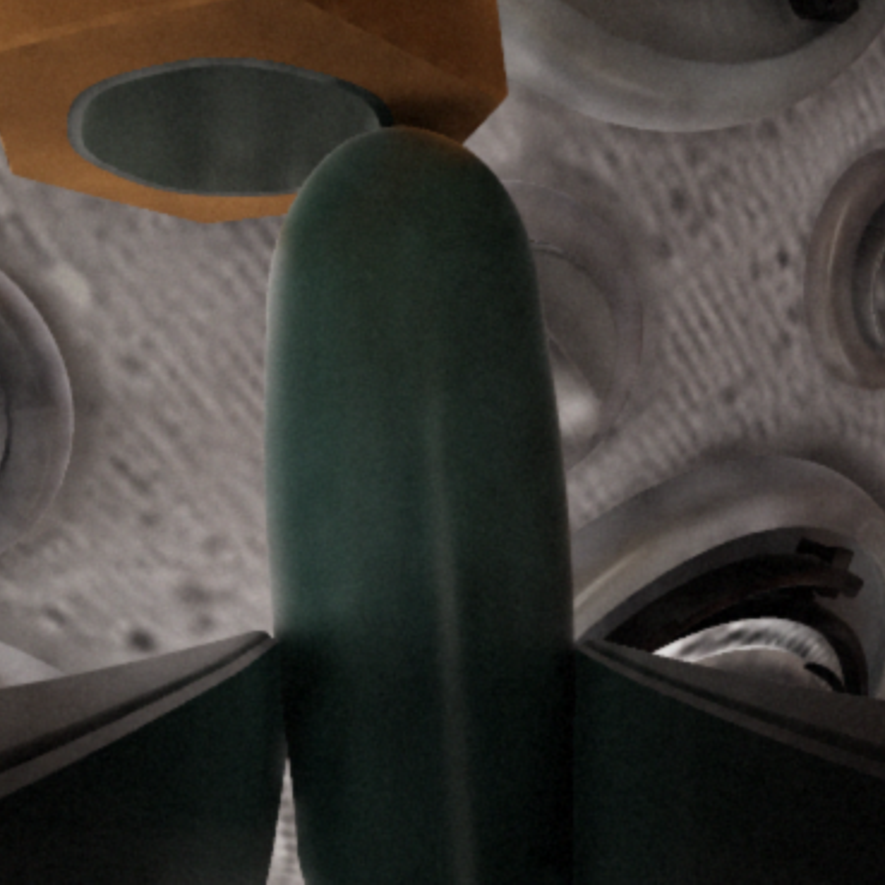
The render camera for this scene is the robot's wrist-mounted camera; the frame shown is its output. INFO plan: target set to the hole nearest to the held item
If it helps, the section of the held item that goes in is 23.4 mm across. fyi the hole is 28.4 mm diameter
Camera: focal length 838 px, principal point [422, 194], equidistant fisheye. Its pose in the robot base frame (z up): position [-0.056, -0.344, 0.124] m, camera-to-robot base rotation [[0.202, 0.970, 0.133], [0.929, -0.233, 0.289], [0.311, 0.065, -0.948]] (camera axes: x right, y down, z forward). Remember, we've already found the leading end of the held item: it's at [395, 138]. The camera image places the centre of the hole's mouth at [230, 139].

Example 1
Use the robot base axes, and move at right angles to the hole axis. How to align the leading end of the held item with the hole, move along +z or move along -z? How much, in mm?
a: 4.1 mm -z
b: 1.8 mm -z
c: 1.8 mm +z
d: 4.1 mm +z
a

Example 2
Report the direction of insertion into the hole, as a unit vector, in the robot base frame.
[-0.88, 0.26, -0.40]

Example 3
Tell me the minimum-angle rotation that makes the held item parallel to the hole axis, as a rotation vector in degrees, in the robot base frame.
[1, 4, 1]

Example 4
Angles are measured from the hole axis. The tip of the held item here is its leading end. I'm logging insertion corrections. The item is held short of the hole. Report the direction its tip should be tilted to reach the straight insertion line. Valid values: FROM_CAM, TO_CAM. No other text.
TO_CAM

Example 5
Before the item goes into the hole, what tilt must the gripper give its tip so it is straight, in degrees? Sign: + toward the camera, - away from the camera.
+4°

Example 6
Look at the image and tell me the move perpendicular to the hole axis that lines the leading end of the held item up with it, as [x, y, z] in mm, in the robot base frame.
[-2.4, -14.5, -4.1]

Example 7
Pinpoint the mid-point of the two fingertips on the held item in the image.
[416, 681]

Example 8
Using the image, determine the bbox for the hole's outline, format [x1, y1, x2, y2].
[80, 66, 381, 192]

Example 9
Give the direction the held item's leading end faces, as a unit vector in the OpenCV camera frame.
[-0.06, -0.91, 0.40]

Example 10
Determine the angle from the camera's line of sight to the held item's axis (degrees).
62

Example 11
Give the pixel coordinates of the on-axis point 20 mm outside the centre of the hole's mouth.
[228, 355]

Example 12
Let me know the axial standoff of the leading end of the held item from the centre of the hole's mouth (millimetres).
0.7

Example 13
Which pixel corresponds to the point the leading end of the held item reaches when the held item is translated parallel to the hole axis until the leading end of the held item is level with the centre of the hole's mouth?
[395, 131]

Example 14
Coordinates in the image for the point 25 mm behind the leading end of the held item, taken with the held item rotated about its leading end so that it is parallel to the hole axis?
[411, 414]

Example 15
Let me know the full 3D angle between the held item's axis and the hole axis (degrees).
4
